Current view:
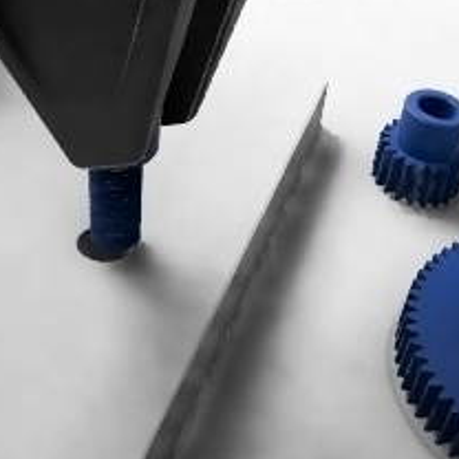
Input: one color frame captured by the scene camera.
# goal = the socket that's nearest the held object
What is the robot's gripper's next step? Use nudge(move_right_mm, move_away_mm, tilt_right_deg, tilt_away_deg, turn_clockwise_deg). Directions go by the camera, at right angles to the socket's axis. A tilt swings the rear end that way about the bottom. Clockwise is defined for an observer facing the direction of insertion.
nudge(-1.7, 0.3, -1, 2, 0)

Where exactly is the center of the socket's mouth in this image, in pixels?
(105, 242)

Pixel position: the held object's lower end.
(115, 236)

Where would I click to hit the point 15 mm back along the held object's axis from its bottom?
(116, 169)

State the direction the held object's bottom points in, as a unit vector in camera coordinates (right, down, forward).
[-0.26, 0.68, 0.69]

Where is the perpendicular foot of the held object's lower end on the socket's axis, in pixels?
(105, 234)

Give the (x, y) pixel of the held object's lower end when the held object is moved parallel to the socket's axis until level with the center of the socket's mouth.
(115, 243)
